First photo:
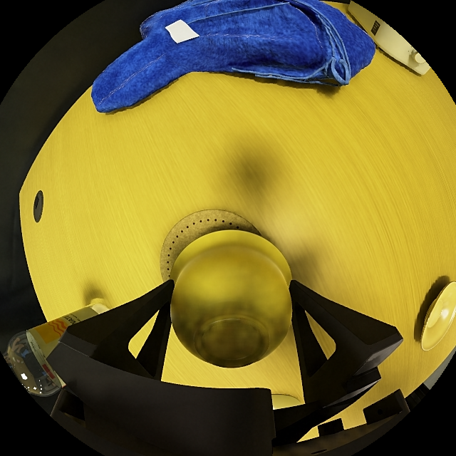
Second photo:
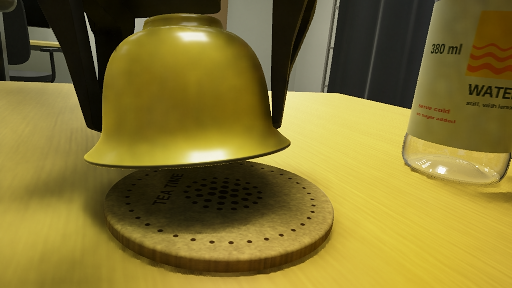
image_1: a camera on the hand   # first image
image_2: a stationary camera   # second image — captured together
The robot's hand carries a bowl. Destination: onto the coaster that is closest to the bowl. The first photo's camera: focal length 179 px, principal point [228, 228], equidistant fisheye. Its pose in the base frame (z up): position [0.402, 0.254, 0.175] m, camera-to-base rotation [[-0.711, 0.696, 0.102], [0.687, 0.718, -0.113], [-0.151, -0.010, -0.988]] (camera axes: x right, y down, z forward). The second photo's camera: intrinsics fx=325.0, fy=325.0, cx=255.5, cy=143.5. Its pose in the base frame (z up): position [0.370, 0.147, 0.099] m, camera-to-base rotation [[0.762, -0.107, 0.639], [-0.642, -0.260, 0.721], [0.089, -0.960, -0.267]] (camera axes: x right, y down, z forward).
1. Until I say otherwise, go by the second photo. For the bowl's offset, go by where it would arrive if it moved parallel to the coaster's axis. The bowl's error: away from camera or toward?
Away from the camera.
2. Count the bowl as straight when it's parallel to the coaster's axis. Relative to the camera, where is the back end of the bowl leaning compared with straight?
Away from the camera
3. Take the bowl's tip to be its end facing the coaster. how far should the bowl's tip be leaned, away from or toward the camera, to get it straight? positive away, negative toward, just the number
+8°
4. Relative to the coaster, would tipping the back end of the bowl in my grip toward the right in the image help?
Yes
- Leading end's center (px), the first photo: [230, 291]
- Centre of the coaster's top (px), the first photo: [211, 268]
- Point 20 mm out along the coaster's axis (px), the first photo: [204, 274]
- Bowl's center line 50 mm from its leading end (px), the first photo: [230, 336]
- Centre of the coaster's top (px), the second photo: [223, 192]
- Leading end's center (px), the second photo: [193, 149]
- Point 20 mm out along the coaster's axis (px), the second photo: [226, 148]
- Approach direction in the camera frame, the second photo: [-0.09, 0.96, 0.27]
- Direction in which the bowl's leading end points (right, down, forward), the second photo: [0.04, 0.99, 0.15]
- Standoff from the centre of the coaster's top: 13.8 mm
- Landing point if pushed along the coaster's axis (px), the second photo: [192, 176]
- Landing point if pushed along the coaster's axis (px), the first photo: [233, 286]
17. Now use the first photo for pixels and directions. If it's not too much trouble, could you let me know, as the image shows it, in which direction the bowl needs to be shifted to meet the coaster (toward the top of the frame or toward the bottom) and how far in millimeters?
Toward the top of the frame, 13.6 mm
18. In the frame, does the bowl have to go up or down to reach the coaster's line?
It has to go up in the frame.
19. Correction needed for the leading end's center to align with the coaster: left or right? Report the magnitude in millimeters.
Left, 17.5 mm
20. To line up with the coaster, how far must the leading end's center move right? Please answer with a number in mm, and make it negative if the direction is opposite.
-17.5
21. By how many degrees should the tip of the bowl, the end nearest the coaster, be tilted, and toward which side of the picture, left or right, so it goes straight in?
8° to the right
